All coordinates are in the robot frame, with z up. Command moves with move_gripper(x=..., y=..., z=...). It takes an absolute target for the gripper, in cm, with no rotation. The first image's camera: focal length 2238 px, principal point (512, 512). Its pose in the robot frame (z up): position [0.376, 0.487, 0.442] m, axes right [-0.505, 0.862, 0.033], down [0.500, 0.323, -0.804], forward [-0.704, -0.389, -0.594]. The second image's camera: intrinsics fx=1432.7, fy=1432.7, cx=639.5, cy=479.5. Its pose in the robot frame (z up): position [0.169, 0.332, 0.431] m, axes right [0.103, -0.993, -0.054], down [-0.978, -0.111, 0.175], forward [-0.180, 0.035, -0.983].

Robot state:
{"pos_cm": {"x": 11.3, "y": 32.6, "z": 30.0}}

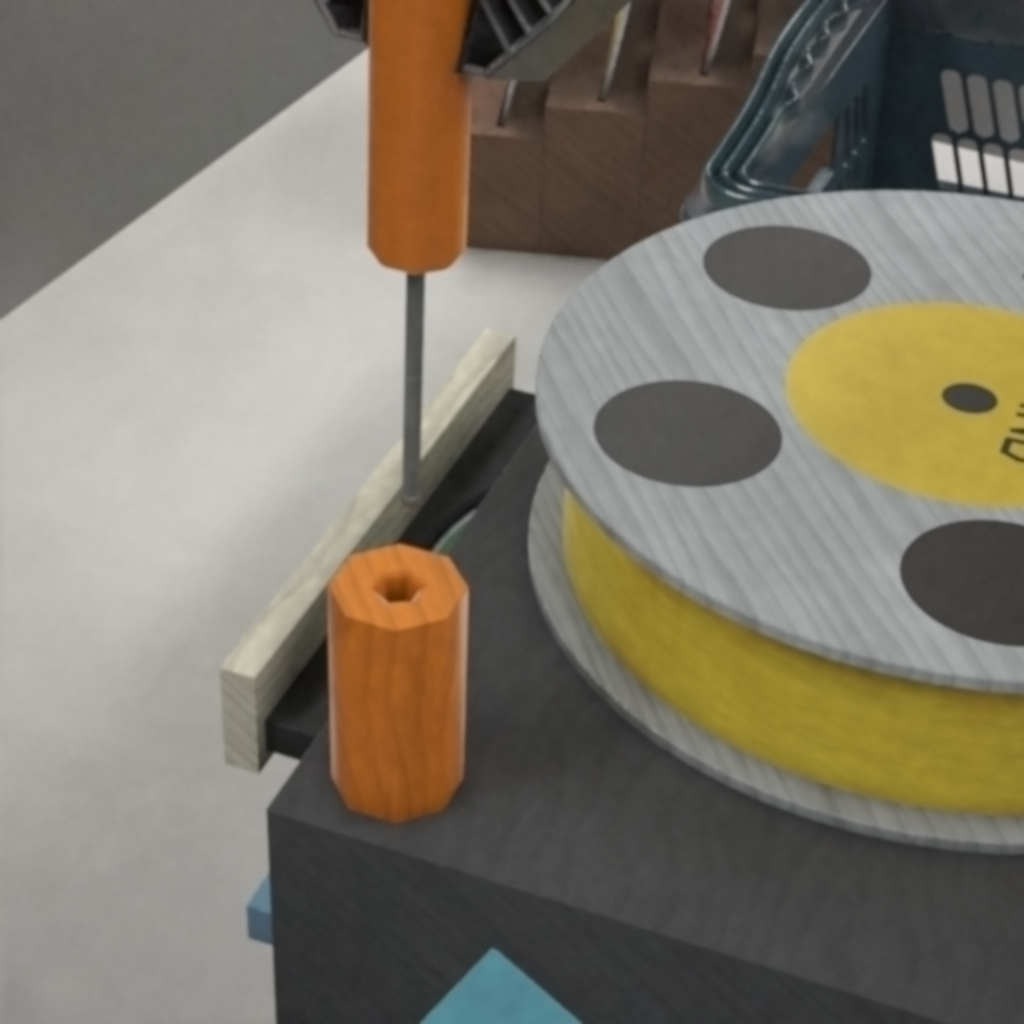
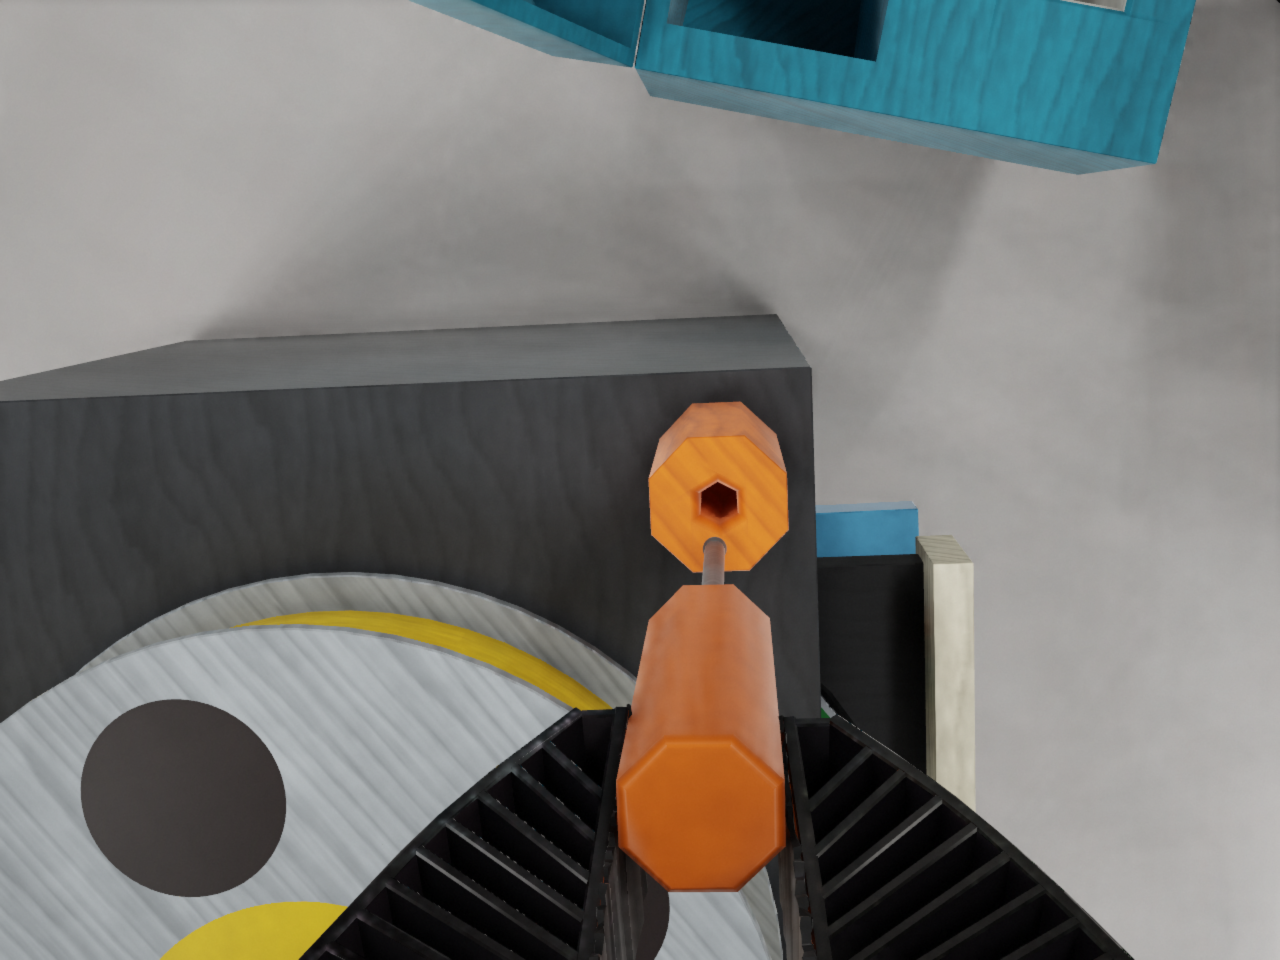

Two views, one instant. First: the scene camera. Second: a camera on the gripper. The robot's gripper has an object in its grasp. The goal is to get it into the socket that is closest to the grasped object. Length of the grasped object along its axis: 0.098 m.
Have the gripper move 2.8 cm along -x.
move_gripper(x=8.5, y=32.6, z=30.0)
